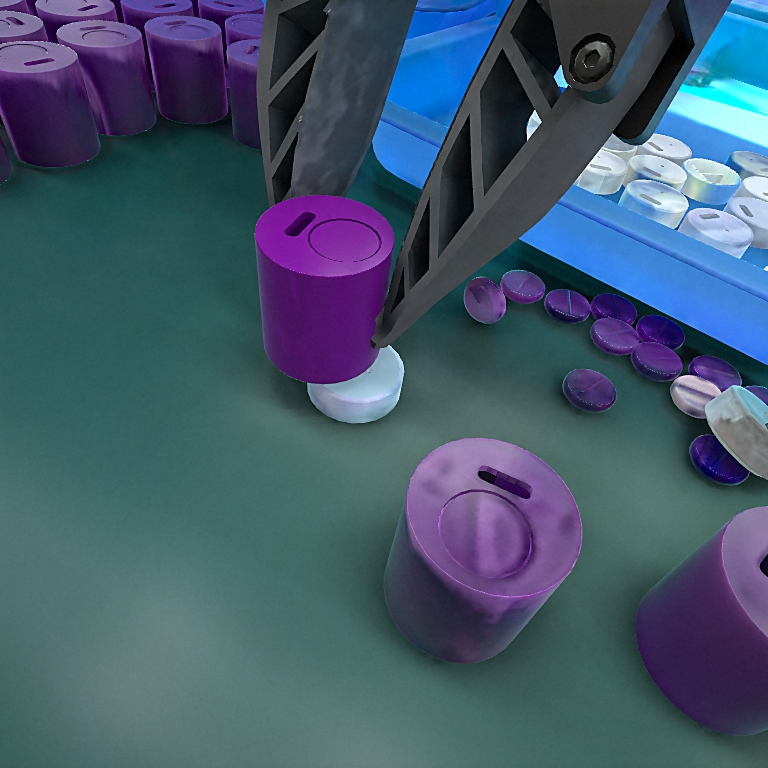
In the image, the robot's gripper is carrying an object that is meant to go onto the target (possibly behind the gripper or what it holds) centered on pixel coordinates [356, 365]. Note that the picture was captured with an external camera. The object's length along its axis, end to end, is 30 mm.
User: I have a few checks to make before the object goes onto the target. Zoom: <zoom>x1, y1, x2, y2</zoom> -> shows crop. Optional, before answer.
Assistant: <zoom>190, 160, 470, 440</zoom>
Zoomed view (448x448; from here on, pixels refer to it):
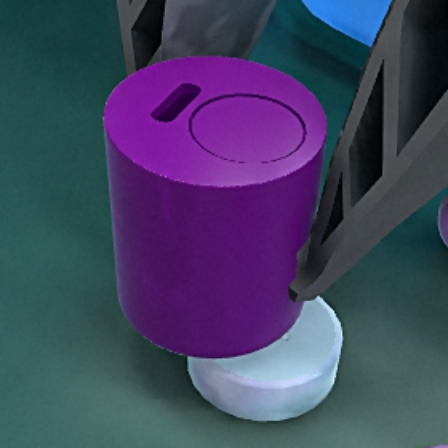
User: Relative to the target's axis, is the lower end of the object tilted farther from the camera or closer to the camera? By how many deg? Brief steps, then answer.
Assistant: If it were straight, the object would be seen about 46° from end-on
It's seen about 45° from end-on
Its rear end leans 46 - 45 = 1° closer to the camera, so its lower end points farther from the camera
Final answer: 1° farther
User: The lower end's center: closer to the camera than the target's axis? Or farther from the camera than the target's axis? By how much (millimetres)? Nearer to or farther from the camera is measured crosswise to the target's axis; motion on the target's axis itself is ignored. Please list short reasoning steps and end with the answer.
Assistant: Lower end at (212, 289), target at (266, 328)
Gap along the axis ≈ 3.1 mm
Pushed straight on, it lands at (211, 304)
Its miss has a component of 18.9 px farther from the camera
Scale that way ≈ 4.76 px/mm
Offset = 18.9 / 4.76 = 4.0 mm
Final answer: 4.0 mm farther
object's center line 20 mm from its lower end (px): (215, 181)
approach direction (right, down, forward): [-0.12, 0.67, 0.73]
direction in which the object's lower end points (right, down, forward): [-0.10, 0.65, 0.75]
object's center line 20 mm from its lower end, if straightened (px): (217, 179)
